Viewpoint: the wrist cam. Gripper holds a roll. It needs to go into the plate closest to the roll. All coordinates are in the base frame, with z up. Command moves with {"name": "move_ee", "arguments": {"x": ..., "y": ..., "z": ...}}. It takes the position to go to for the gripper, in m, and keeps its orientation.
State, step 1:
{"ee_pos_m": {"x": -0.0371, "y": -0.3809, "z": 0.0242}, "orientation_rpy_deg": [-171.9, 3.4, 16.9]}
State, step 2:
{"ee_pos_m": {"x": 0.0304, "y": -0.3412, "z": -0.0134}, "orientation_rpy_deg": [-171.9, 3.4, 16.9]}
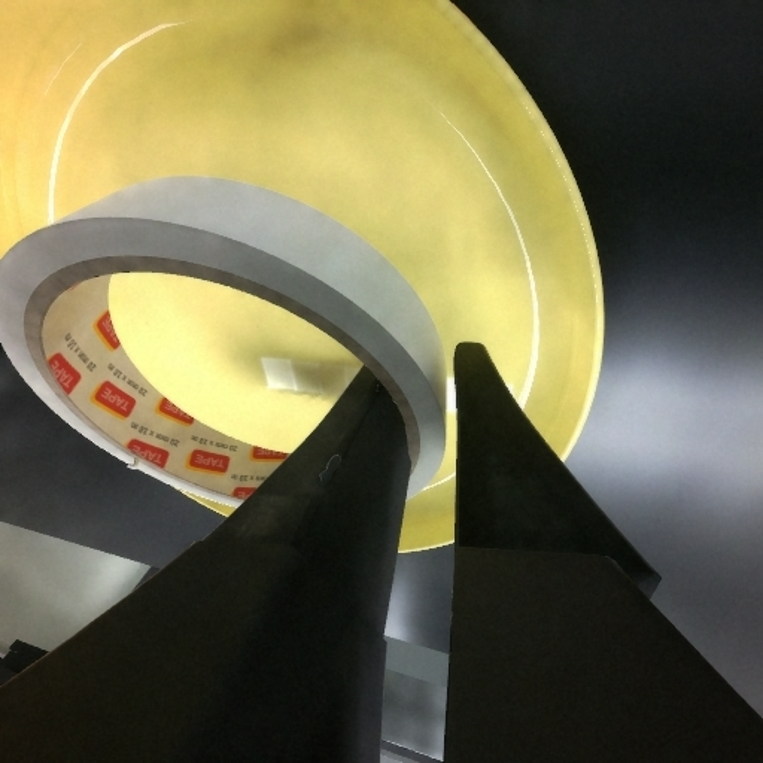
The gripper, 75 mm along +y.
{"name": "move_ee", "arguments": {"x": 0.0304, "y": -0.2662, "z": -0.0134}}
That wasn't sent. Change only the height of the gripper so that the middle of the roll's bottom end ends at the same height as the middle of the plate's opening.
{"name": "move_ee", "arguments": {"x": 0.0304, "y": -0.3412, "z": -0.0237}}
